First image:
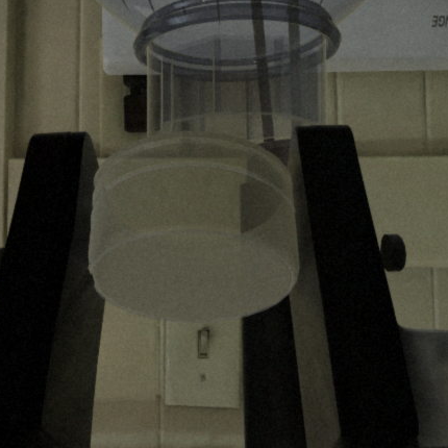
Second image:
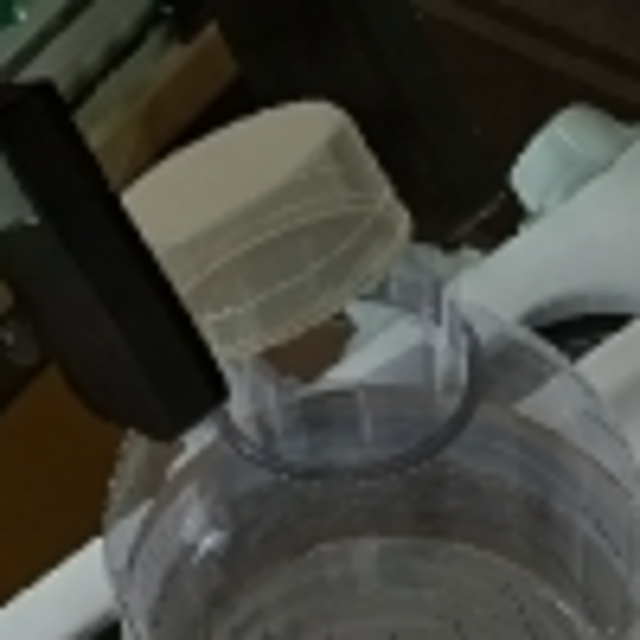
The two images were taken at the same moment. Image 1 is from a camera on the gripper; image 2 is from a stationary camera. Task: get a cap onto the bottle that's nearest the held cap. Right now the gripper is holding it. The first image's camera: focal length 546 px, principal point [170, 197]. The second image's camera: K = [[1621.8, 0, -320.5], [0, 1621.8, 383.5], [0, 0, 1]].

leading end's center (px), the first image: [192, 196]
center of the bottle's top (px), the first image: [235, 128]
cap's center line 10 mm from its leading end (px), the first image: [191, 261]
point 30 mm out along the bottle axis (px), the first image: [237, 347]
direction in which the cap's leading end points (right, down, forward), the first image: [0.03, -0.82, 0.57]
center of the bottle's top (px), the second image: [331, 309]
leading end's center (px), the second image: [274, 284]
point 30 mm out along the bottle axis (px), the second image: [300, 101]
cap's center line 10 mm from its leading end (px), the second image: [227, 201]
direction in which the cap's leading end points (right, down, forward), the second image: [0.55, 0.80, 0.25]
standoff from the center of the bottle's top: 9.5 mm
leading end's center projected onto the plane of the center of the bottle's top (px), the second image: [284, 342]
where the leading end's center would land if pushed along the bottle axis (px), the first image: [192, 129]
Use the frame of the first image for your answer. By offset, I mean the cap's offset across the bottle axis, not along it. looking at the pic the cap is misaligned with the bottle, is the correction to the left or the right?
to the right
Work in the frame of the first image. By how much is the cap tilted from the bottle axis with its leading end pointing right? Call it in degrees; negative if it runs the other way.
-1
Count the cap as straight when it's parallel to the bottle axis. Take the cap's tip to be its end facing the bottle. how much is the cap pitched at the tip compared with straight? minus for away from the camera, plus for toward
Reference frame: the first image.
-31°
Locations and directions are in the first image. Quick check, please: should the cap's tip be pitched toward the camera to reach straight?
Yes
